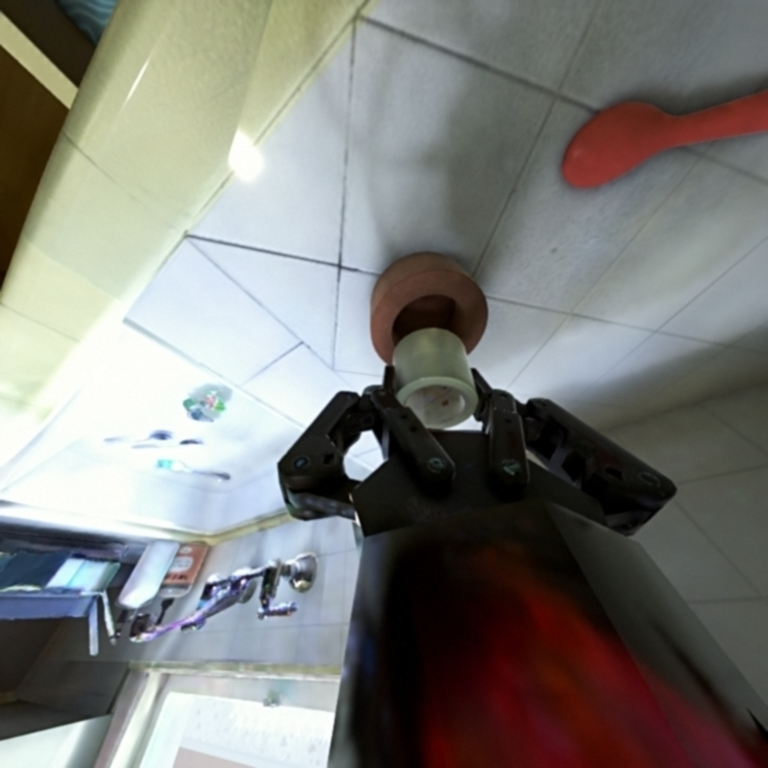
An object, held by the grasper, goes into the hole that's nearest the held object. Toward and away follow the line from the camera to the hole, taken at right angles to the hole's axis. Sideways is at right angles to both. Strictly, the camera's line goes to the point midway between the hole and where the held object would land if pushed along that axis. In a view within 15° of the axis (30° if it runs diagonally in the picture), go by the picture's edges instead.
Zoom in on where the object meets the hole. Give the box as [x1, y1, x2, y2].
[340, 230, 510, 400]
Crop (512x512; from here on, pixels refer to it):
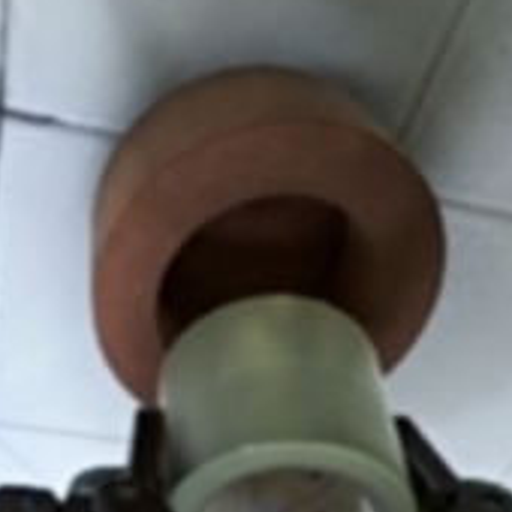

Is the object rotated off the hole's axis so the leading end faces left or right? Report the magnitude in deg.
7 degrees right

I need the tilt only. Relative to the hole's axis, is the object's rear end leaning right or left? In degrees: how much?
7 degrees left

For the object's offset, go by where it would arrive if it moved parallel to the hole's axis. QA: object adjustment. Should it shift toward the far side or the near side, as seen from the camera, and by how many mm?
Near side, 17.1 mm

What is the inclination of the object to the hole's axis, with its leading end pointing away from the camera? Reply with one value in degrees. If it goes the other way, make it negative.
0

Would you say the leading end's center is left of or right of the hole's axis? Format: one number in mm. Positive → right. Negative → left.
-6.8

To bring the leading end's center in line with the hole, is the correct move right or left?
right
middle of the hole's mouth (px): (266, 306)
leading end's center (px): (265, 387)
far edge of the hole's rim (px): (292, 387)
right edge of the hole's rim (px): (380, 263)
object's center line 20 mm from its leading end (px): (272, 441)
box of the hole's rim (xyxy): [155, 194, 380, 394]
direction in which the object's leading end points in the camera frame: [0.05, -0.73, 0.68]
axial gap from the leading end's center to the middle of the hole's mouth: 10.1 mm
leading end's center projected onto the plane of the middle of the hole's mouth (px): (258, 365)
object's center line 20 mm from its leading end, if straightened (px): (281, 438)
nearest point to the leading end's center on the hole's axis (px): (274, 328)
